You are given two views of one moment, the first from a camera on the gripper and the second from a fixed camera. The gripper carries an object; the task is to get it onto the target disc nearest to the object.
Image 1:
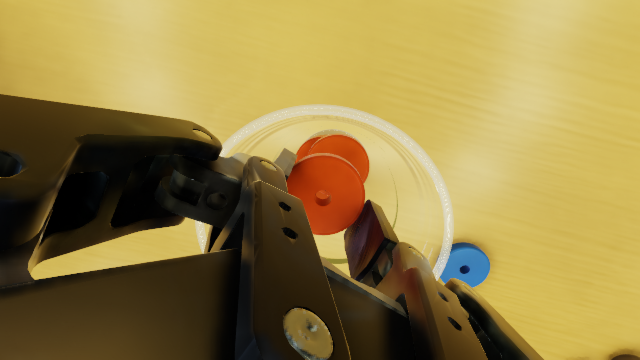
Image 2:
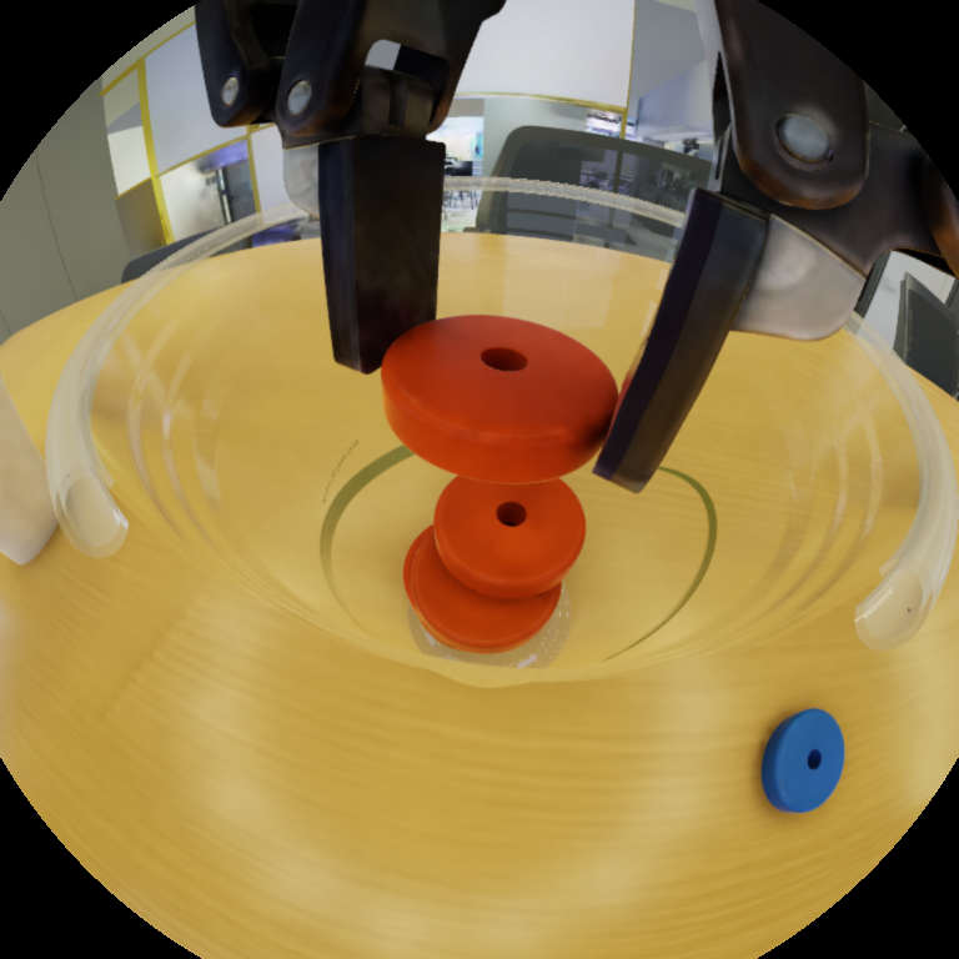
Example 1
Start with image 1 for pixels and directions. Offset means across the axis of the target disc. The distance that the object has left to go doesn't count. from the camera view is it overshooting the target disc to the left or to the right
to the left
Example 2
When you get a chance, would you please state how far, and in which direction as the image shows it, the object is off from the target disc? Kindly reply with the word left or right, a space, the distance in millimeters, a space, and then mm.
left 5.5 mm
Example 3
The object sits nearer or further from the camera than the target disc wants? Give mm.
Further, 3.1 mm.
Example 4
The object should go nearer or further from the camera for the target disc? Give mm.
Nearer, 3.1 mm.
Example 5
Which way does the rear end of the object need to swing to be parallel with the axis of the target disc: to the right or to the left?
Left
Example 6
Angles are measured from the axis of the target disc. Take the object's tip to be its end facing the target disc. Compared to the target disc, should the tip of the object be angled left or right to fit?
Right.
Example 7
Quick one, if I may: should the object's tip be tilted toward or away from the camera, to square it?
Toward
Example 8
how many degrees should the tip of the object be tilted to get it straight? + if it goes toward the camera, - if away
+2°
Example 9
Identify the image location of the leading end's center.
(322, 191)
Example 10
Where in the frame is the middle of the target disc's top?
(337, 167)
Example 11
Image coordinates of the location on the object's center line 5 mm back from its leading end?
(322, 195)
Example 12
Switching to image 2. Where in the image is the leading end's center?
(496, 405)
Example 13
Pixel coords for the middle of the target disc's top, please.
(511, 513)
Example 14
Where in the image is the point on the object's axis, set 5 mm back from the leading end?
(500, 380)
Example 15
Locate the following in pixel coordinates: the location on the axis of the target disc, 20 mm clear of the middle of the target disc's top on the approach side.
(520, 455)
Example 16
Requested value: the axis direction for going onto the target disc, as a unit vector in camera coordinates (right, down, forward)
[-0.02, 0.66, 0.76]
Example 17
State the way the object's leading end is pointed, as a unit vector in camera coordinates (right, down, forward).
[-0.10, 0.67, 0.73]
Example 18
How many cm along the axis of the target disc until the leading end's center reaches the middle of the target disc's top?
3.47 cm
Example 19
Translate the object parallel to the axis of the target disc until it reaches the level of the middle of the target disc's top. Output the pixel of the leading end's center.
(488, 522)
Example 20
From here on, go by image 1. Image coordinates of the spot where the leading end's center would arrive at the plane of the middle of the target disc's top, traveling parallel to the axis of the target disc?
(327, 171)
